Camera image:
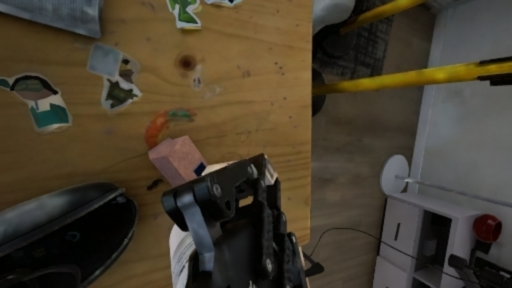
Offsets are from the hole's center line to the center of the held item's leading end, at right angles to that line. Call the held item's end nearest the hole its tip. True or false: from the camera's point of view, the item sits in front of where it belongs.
True

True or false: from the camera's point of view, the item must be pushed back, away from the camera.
True

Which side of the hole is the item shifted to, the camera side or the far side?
The camera side, 3.3 mm.

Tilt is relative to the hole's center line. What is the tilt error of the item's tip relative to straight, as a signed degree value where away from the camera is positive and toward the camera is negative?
-2°

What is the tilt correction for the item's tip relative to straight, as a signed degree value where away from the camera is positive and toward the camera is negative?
+2°

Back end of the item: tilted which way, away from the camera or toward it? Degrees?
Away from the camera, 2°

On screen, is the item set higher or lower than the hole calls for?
lower
